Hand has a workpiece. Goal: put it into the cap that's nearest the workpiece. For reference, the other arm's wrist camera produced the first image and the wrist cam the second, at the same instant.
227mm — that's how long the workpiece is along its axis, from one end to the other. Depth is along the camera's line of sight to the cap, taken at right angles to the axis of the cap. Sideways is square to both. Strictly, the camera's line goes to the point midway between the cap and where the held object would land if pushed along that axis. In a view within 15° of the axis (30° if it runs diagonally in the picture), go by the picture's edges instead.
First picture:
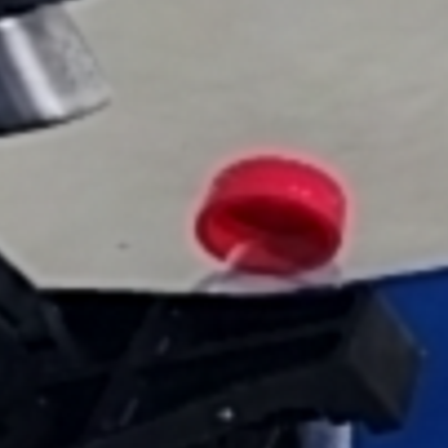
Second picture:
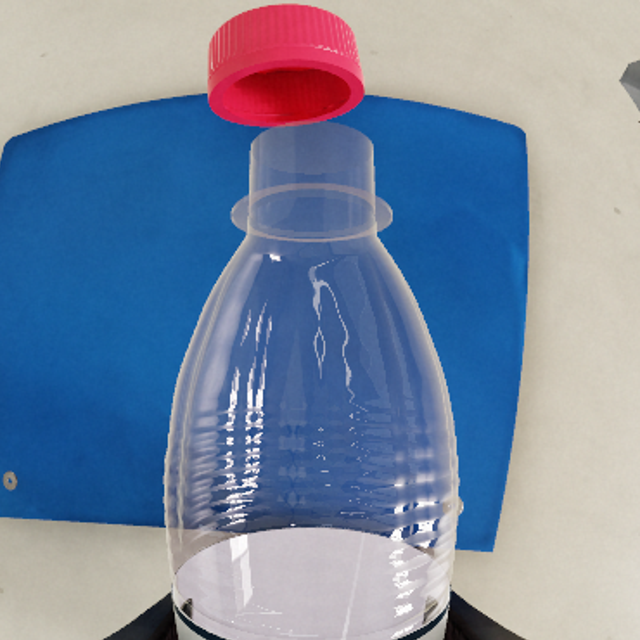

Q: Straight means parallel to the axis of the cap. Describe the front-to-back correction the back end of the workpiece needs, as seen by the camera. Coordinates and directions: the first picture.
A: Leaning away from the camera
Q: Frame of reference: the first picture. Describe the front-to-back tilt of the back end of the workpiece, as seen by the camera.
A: Leaning toward the camera
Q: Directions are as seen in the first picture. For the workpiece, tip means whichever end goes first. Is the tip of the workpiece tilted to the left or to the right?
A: The tip is tilted to the right.
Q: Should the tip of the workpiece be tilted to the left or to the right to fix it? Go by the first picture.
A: The tip should be tilted to the left.
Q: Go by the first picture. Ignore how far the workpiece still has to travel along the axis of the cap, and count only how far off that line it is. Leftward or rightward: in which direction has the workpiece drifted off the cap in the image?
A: Rightward
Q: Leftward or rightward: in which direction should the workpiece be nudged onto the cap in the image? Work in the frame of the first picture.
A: Leftward
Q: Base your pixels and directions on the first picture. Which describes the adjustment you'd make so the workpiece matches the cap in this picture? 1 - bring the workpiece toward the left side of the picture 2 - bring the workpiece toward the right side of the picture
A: 1
